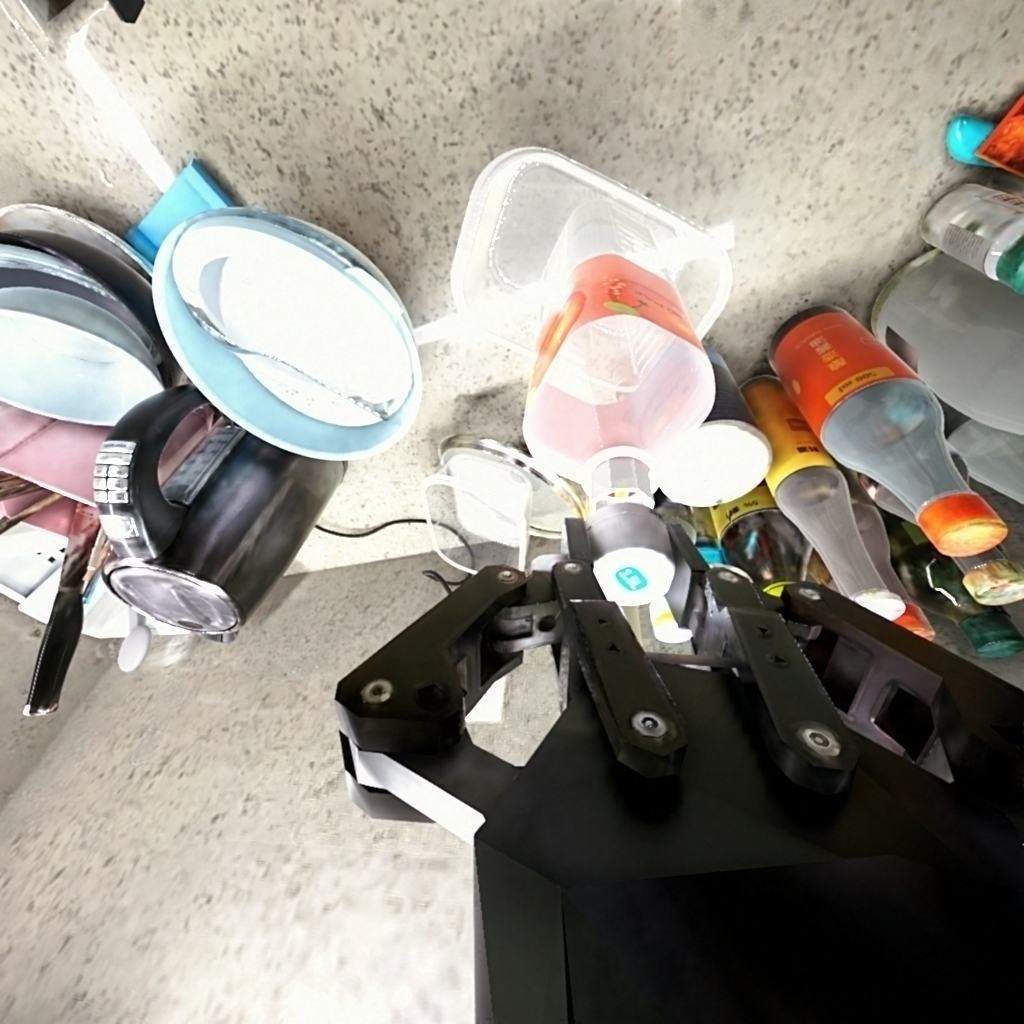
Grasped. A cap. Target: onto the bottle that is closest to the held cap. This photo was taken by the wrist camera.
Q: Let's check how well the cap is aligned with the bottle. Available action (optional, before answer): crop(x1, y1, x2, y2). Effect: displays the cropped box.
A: crop(550, 420, 740, 610)
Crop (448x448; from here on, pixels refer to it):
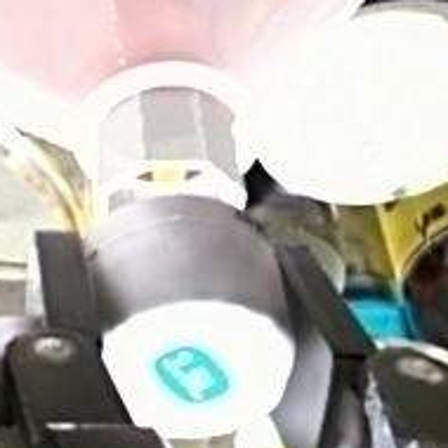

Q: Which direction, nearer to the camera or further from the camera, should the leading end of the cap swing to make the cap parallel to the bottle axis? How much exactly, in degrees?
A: 5° nearer

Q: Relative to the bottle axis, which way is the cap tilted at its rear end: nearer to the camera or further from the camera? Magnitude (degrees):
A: 5° nearer

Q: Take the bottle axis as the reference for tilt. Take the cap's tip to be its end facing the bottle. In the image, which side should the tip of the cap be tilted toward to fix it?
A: Right

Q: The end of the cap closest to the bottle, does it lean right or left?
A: It leans left.

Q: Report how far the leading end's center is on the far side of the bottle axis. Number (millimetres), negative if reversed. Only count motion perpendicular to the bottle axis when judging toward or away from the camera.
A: -1.8

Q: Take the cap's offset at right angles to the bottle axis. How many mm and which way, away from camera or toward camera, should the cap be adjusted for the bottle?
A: 1.8 mm away from the camera.

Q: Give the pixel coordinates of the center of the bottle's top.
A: (167, 213)

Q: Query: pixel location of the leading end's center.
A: (172, 268)

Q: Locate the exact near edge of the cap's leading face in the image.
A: (164, 192)

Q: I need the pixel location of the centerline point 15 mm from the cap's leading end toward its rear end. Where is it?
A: (185, 338)

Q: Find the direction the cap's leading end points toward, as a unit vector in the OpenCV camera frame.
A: [0.07, -0.65, 0.76]

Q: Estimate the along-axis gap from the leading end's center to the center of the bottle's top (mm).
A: 14.0

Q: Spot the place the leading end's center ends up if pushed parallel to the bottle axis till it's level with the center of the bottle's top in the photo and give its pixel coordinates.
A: (166, 206)

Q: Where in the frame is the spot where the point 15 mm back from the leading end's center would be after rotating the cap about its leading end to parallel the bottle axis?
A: (180, 344)

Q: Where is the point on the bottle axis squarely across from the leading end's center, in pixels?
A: (174, 276)
